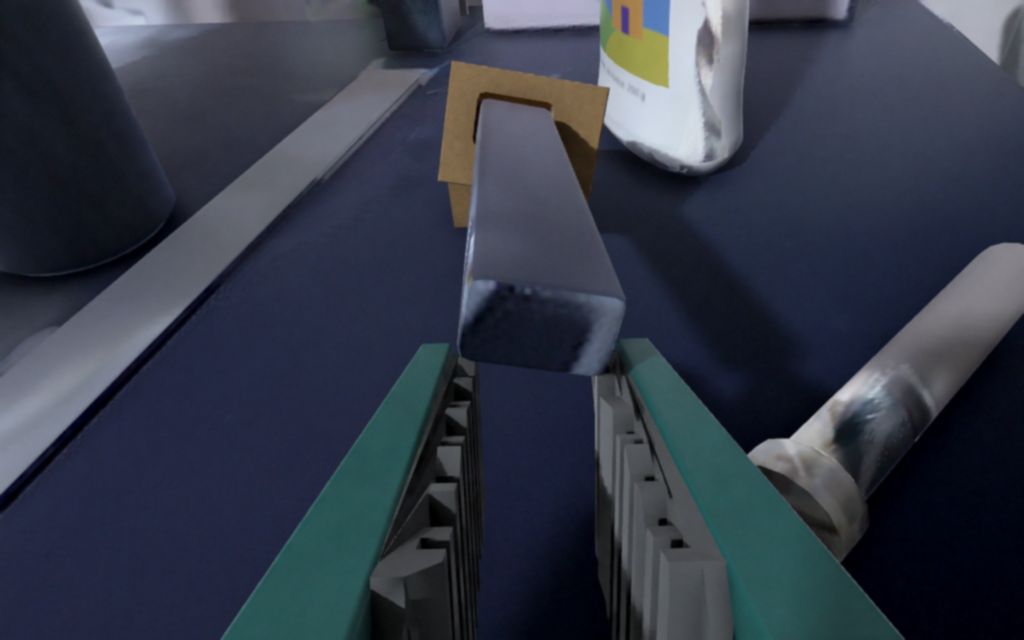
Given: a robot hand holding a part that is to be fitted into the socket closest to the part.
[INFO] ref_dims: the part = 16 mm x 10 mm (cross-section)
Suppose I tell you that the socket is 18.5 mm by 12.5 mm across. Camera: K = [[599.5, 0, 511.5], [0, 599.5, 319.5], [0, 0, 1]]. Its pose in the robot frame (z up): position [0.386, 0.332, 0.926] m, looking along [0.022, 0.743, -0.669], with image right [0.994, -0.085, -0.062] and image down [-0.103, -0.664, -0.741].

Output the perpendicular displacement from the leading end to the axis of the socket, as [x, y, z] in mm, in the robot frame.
[0.4, 0.1, 0.1]

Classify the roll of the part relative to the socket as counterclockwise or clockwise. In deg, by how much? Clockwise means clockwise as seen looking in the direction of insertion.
1° clockwise

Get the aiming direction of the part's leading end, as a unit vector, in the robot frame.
[0.04, 0.98, -0.20]

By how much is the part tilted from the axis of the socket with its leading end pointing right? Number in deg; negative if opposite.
2

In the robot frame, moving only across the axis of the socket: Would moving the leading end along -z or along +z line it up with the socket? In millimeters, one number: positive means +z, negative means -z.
0.1

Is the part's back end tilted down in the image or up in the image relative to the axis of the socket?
Down

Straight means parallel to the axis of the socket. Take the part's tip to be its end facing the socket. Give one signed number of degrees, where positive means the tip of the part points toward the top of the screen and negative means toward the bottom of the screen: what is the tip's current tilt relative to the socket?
13

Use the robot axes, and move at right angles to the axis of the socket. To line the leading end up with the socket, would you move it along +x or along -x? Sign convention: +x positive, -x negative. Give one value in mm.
0.4

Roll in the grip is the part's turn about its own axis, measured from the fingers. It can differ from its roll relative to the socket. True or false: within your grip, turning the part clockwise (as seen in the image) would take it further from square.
True

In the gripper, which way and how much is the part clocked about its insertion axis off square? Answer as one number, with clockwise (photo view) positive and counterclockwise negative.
12°
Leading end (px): [513, 125]
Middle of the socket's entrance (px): [513, 124]
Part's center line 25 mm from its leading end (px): [516, 154]
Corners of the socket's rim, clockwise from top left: [478, 90], [555, 103], [546, 157], [471, 145]
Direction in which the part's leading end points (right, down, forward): [-0.03, -0.51, 0.86]
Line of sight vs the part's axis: 12°

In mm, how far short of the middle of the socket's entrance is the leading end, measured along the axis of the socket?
Can't tell exactly when looking along the axis: about 2 to 18 mm. A look from the side would settle it.
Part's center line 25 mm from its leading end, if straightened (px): [520, 122]
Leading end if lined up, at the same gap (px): [514, 124]
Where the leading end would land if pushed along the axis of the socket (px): [511, 125]
